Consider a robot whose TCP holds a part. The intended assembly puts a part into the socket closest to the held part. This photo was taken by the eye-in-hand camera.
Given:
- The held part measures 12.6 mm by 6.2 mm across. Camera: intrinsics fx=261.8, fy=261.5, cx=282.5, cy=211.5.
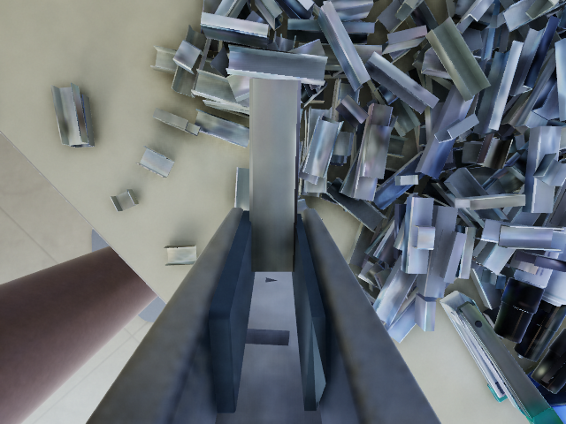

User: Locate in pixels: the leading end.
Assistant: x=272, y=267

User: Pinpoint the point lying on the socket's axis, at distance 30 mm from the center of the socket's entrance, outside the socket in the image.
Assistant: x=274, y=239

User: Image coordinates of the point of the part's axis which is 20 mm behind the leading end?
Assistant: x=273, y=196

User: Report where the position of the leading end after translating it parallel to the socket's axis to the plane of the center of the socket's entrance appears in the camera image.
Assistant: x=267, y=344

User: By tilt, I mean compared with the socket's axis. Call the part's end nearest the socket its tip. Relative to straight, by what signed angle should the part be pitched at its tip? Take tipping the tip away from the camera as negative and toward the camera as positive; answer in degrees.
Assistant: +4°

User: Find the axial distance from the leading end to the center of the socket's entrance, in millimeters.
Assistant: 22.8

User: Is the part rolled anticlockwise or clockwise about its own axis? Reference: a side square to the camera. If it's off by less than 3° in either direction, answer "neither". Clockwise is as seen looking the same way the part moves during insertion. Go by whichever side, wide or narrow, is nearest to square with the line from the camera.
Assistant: neither

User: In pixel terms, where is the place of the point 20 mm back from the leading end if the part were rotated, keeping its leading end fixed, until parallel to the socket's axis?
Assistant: x=277, y=196

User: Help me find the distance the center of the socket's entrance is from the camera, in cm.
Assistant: 8.8 cm

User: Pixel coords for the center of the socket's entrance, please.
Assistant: x=266, y=336

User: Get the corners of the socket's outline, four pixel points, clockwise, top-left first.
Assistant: x=244, y=328, x=289, y=330, x=291, y=345, x=241, y=343

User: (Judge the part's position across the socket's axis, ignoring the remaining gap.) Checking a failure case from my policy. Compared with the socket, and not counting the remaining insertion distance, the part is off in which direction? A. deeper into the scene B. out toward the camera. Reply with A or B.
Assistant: B

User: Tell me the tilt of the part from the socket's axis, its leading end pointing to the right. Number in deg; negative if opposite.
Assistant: +3

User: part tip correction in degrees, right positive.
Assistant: -3

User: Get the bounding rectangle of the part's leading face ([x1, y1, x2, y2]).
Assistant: [249, 263, 296, 271]

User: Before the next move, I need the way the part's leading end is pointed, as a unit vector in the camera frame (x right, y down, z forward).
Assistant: [-0.02, 0.99, 0.15]
